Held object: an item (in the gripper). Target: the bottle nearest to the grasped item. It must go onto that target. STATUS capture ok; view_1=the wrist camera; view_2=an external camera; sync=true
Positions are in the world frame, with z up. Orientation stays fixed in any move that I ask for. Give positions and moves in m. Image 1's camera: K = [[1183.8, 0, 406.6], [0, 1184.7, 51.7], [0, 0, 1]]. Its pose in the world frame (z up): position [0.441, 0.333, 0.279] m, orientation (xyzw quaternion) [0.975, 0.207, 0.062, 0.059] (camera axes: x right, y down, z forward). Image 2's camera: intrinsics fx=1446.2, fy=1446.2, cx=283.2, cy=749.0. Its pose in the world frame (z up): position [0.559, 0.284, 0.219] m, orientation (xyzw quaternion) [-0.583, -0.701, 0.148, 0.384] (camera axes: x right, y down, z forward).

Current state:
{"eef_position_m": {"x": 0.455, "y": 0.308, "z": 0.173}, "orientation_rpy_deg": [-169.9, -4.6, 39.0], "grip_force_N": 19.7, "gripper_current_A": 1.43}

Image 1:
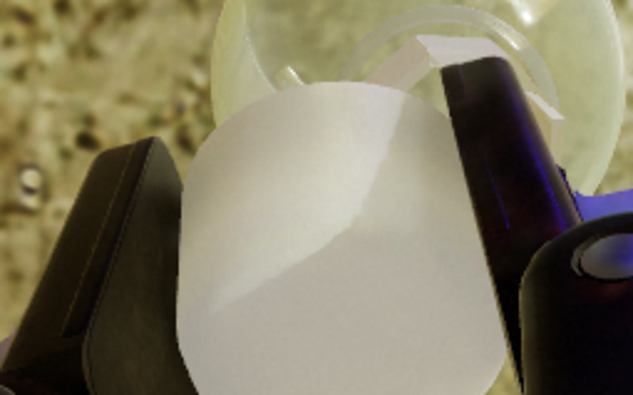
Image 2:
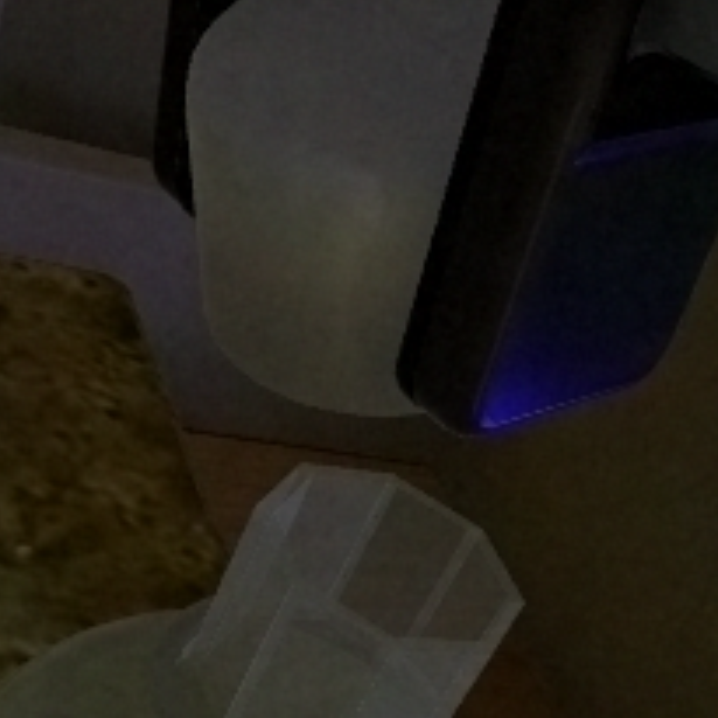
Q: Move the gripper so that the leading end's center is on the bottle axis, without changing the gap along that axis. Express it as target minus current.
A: {"x": 0.013, "y": 0.007, "z": 0.000}

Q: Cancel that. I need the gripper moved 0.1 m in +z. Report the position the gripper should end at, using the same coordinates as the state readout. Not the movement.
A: {"x": 0.455, "y": 0.308, "z": 0.273}
